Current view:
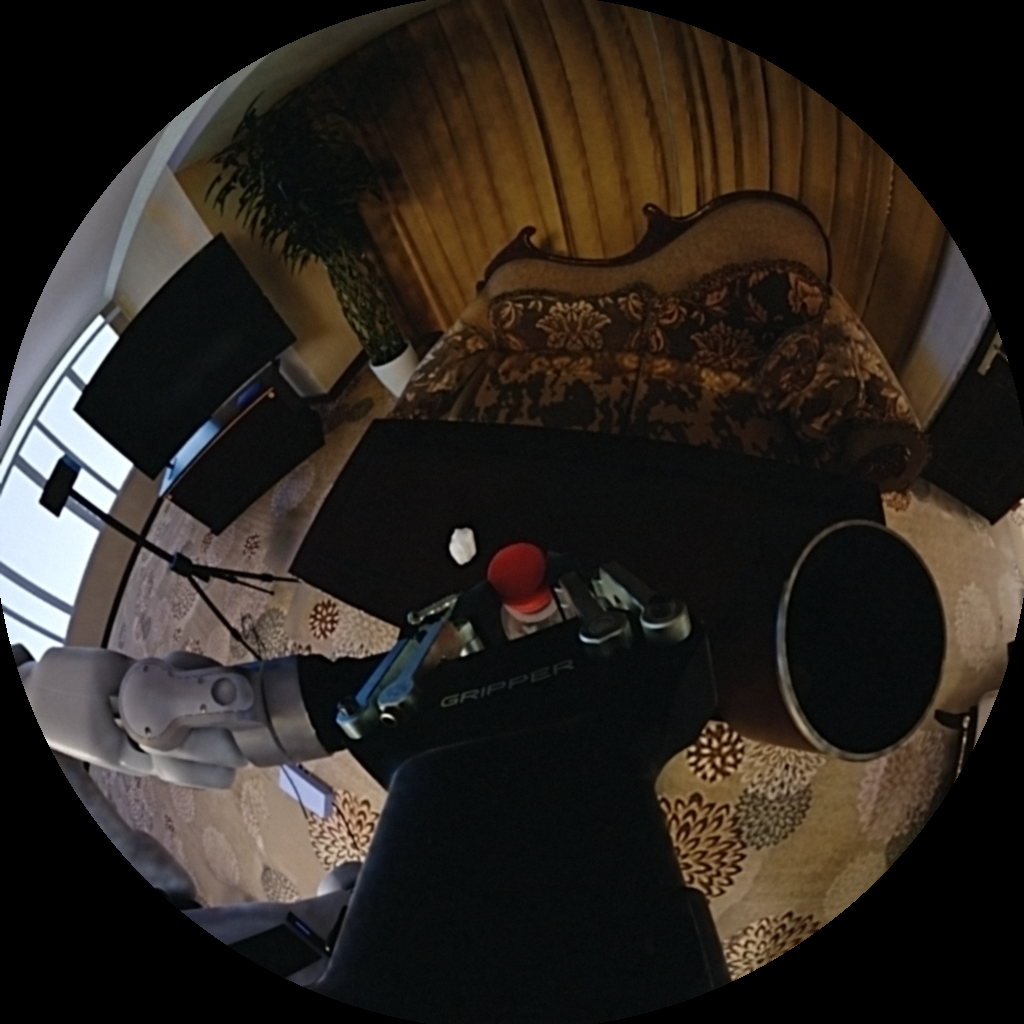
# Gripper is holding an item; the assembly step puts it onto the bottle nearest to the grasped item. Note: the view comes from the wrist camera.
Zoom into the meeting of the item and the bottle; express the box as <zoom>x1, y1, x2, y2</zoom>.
<zoom>450, 530, 570, 650</zoom>
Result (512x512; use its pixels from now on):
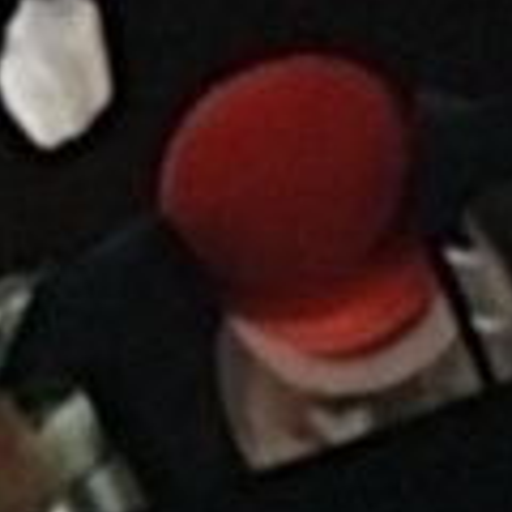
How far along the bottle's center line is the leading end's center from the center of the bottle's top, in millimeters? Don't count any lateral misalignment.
13 mm
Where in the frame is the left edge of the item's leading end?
(204, 240)
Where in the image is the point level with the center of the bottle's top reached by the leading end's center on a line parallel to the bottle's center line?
(349, 261)
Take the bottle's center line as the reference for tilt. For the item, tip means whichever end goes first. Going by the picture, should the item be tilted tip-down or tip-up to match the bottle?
tip-up
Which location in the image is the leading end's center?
(326, 228)
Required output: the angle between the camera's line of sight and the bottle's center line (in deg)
21°
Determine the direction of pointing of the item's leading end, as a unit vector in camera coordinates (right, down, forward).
[0.29, 0.53, 0.80]
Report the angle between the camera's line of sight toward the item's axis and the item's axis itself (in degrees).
26°
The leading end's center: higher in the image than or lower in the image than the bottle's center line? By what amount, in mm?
0 mm
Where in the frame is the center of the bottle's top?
(347, 265)
